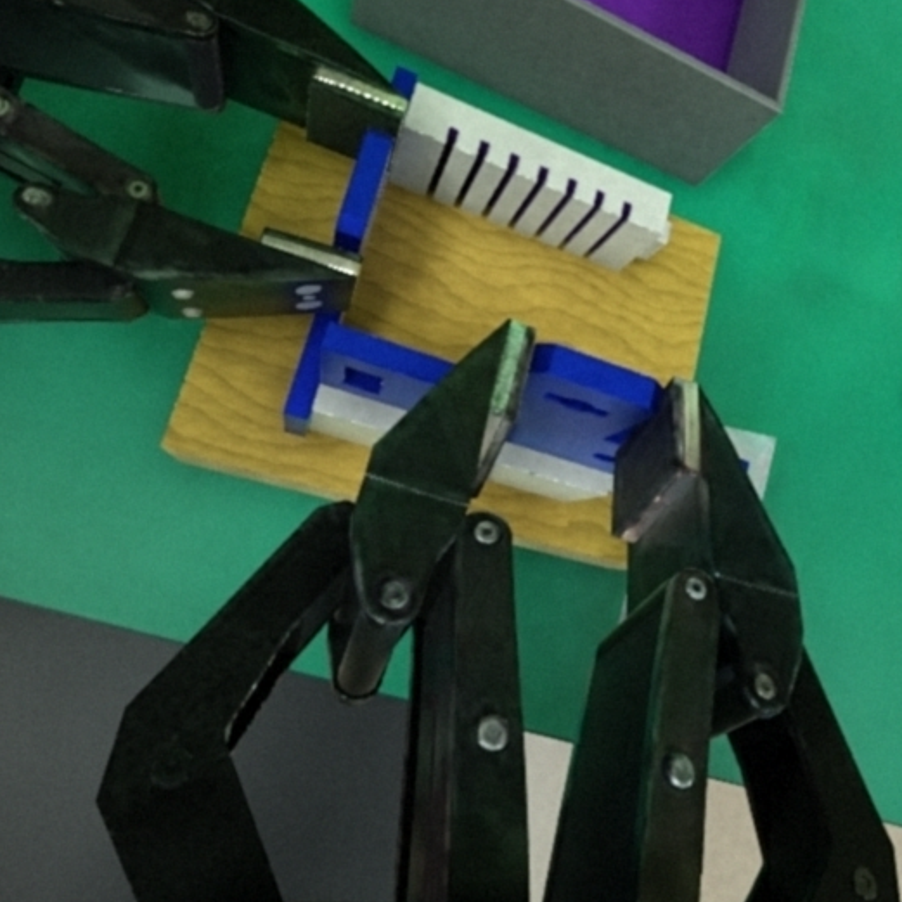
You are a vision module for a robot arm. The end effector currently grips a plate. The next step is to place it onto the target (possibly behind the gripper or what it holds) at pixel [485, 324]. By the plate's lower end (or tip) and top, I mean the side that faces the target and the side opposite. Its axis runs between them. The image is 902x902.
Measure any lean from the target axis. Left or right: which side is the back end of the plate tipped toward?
Left

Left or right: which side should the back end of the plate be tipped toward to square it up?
Right

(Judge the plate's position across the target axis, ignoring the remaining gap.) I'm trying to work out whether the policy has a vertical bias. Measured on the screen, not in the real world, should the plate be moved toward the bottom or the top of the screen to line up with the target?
Top
